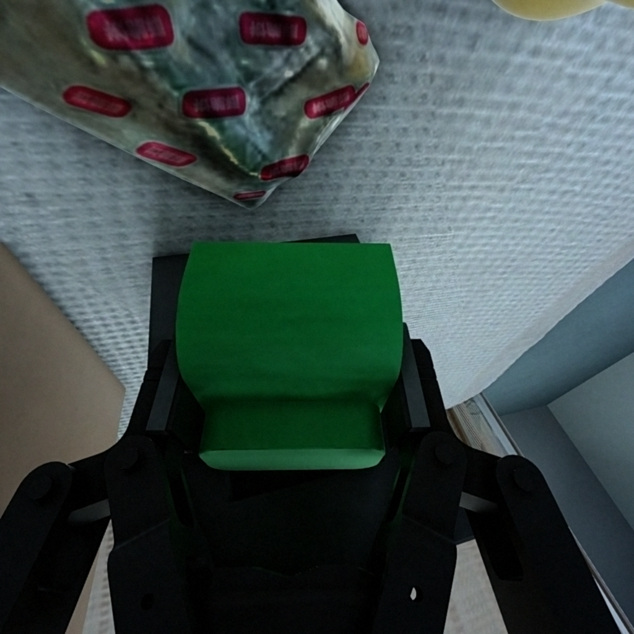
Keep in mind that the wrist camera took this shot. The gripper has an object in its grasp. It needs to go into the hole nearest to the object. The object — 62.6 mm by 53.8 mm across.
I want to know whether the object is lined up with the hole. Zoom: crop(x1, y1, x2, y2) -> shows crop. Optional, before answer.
crop(60, 264, 430, 634)
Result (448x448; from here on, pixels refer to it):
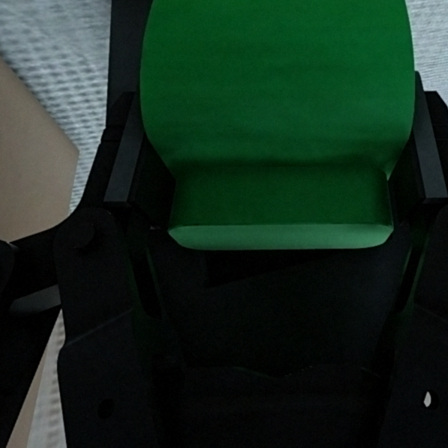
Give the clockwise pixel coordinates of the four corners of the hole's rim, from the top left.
(187, 130), (346, 100), (396, 237), (200, 290)
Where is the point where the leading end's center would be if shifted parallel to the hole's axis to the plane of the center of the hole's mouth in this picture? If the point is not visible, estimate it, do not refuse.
(285, 172)
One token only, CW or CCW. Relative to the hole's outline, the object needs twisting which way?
CCW
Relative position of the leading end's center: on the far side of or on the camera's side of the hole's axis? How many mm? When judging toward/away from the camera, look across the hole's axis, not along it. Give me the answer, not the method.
far side, 3 mm
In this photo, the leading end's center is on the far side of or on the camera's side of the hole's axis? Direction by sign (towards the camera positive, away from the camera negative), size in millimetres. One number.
-3
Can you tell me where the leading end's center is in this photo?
(285, 166)
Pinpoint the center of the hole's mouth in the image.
(284, 180)
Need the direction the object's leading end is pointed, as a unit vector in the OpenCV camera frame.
[-0.03, 0.59, 0.81]
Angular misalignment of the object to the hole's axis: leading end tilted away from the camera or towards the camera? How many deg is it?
away, 1°
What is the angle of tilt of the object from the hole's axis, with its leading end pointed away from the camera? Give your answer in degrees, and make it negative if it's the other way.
1
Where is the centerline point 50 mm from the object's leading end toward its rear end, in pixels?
(280, 88)
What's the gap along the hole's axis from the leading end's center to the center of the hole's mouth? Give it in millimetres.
5 mm
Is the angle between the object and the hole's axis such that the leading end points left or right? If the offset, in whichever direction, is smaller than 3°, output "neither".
neither
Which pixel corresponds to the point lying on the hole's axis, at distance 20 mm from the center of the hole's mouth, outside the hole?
(285, 156)
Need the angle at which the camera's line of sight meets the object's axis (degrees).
22°
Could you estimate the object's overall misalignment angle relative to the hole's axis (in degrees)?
2°
